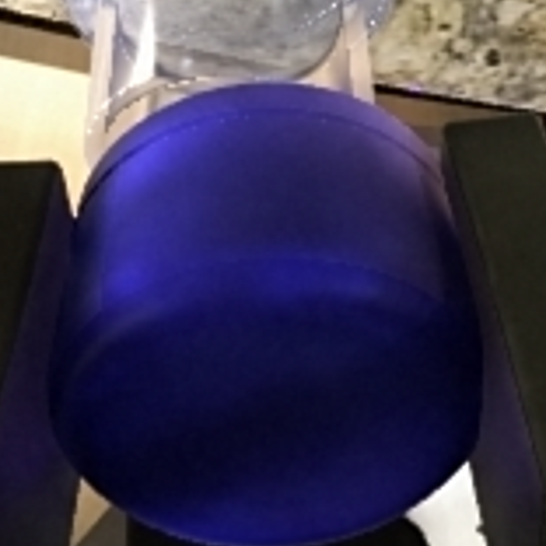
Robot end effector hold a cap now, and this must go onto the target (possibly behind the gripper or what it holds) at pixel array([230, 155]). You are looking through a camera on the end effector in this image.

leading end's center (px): (266, 242)
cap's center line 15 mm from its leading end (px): (270, 372)
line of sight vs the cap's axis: 39 deg
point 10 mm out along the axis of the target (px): (230, 257)
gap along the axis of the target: 8.5 mm
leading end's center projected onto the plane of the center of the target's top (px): (264, 156)
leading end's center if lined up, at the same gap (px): (230, 241)

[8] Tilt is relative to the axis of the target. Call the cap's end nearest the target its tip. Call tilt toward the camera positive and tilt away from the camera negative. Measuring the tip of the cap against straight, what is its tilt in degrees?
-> -22°

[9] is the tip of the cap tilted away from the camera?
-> yes

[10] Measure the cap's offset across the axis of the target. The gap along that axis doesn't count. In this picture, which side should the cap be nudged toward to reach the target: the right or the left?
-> It should be nudged toward the left.
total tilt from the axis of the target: 22 deg
